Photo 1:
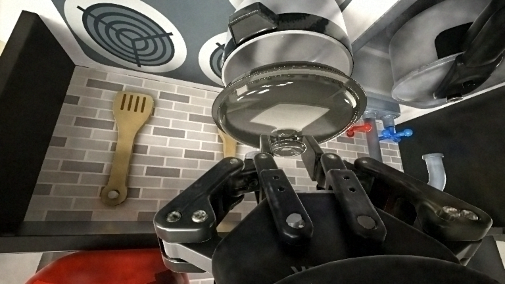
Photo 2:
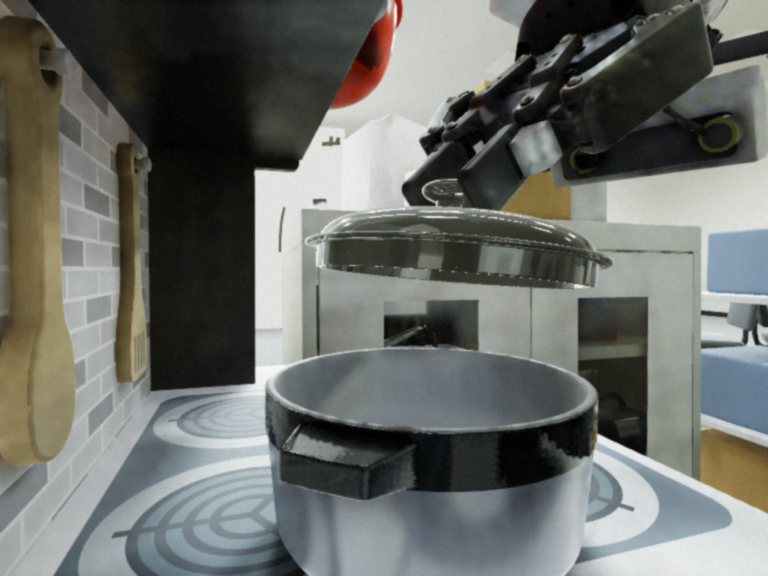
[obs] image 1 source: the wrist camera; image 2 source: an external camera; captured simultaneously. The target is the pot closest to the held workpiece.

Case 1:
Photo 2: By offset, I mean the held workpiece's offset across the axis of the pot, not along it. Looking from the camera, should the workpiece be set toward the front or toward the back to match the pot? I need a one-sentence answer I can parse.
It should be set toward the front.

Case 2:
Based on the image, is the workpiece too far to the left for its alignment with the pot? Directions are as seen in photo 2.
No

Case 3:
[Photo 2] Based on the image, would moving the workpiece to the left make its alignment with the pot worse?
No

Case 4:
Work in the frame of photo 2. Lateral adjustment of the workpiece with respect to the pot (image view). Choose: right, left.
Left

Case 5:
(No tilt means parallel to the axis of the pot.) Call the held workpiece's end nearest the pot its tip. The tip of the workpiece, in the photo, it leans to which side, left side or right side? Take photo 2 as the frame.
left

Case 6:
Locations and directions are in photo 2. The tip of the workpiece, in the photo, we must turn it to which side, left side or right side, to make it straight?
right

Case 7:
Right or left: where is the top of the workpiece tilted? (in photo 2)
right

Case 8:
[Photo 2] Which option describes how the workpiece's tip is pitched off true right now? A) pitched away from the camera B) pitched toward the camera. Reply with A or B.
B
